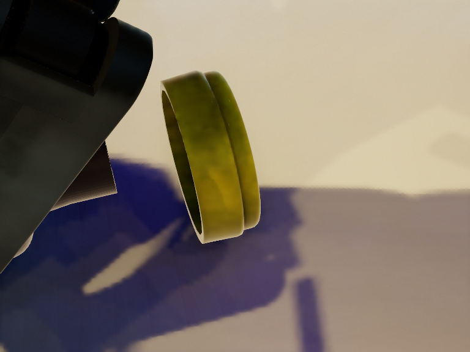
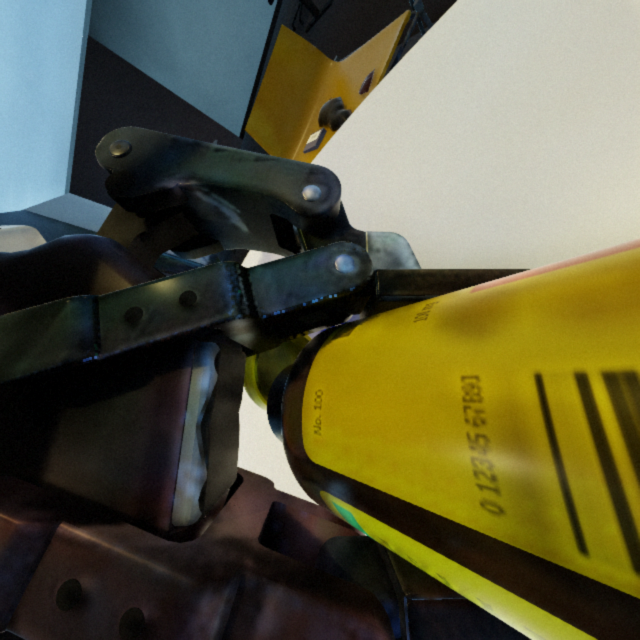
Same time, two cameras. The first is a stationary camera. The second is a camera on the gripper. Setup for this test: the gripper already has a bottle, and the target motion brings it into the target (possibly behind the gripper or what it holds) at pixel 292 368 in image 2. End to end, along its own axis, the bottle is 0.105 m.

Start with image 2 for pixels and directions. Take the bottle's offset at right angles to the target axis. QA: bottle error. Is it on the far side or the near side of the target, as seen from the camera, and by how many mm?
Near side, 5.2 mm

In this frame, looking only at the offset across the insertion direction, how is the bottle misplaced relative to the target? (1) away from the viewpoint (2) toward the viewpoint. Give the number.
2

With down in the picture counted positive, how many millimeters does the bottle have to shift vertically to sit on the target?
-14.1 mm

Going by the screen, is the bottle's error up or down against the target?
The error is down on the screen.
